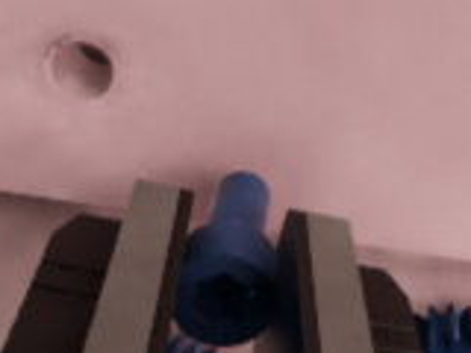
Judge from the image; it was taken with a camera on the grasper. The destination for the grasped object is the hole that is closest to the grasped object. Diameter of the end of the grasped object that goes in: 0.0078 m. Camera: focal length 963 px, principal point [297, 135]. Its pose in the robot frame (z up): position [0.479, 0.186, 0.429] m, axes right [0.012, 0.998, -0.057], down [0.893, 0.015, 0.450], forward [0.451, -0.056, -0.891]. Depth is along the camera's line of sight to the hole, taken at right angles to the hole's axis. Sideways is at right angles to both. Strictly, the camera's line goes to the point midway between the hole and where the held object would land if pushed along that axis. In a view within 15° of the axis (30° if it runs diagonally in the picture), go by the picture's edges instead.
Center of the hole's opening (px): [81, 71]
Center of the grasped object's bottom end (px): [242, 196]
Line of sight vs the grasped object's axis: 26°
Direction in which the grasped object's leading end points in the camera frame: [0.04, -0.38, 0.92]
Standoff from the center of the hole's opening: 8.0 mm
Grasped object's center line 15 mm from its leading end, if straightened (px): [229, 258]
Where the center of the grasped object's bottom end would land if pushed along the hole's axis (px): [248, 167]
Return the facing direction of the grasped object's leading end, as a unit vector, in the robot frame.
[0.08, -0.02, -1.00]
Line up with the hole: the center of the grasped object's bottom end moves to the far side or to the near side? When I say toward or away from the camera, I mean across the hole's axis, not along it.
Near side
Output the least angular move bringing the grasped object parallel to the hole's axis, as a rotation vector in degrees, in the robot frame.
[1, 4, 0]
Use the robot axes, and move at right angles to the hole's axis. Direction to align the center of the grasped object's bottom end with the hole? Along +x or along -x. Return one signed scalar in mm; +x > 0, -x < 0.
-14.7
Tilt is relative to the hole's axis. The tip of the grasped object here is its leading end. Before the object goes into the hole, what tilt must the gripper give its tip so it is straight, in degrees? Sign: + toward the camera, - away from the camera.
+5°
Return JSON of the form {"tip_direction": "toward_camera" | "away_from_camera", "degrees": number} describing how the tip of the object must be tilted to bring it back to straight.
{"tip_direction": "toward_camera", "degrees": 5}
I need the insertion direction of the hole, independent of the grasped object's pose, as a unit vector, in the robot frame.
[0.00, 0.00, -1.00]
